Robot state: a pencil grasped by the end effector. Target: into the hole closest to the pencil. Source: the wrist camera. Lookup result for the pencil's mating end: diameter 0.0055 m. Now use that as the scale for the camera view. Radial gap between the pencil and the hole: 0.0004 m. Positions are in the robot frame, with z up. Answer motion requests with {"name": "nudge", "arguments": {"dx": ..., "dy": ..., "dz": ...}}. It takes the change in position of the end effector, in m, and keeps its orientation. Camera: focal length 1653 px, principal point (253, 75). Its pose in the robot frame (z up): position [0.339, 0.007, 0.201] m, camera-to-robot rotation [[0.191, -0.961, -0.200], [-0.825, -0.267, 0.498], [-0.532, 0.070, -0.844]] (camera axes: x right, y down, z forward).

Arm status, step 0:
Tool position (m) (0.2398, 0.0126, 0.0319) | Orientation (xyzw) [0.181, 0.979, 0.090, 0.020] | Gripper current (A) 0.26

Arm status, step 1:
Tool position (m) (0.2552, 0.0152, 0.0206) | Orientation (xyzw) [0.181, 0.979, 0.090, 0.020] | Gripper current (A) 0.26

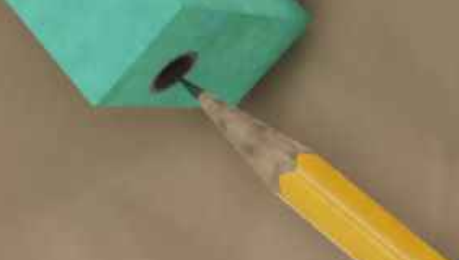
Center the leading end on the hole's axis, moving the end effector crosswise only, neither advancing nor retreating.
{"name": "nudge", "arguments": {"dx": -0.0009, "dy": 0.0005, "dz": -0.0016}}
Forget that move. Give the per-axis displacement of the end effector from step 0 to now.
(0.0154, 0.0026, -0.0113)
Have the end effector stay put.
{"name": "nudge", "arguments": {"dx": 0.0000, "dy": 0.0000, "dz": 0.0000}}
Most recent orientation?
[0.181, 0.979, 0.090, 0.020]
